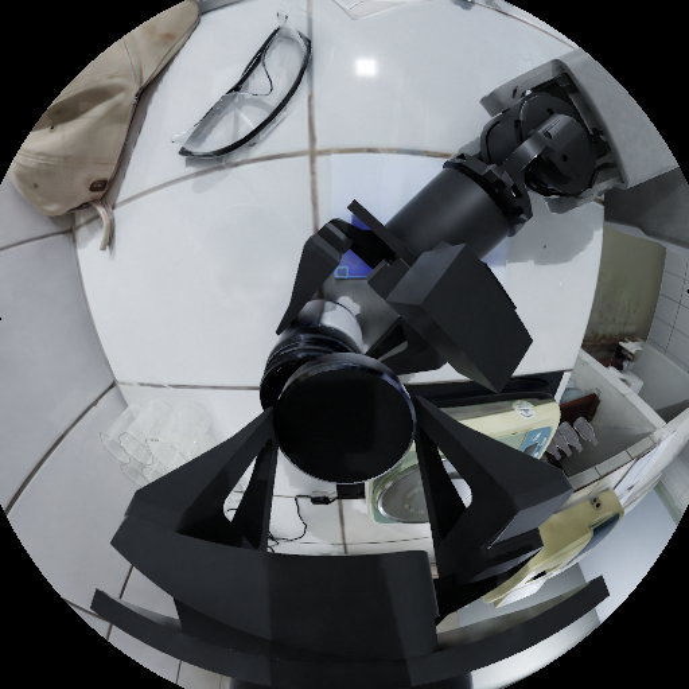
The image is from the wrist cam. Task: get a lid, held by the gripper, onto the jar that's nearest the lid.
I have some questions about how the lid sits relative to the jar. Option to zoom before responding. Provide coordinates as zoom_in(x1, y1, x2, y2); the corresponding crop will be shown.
zoom_in(230, 270, 540, 580)
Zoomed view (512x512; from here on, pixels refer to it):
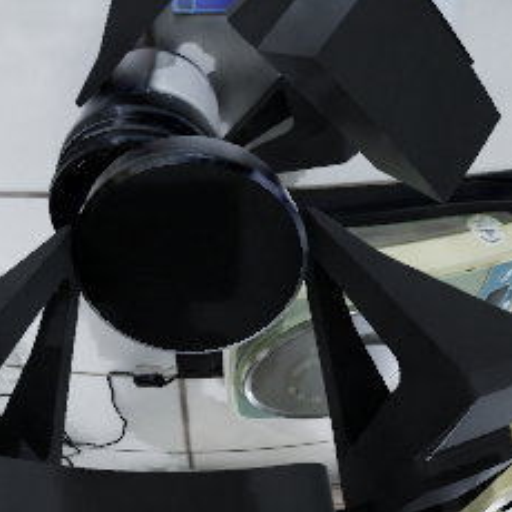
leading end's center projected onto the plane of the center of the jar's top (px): (189, 217)
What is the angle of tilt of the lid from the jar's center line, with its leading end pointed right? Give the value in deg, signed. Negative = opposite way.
1
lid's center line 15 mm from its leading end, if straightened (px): (189, 275)
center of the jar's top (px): (133, 223)
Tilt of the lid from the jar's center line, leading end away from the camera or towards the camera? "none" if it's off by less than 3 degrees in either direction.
away
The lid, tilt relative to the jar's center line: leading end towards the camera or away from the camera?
away
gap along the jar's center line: 11 mm
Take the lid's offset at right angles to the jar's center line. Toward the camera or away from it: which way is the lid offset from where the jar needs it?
Toward
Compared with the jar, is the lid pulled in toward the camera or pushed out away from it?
Pulled in
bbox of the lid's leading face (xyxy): [82, 135, 295, 321]
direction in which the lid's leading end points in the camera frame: [0.00, -0.24, 0.97]
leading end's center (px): (189, 239)
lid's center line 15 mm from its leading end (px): (189, 266)
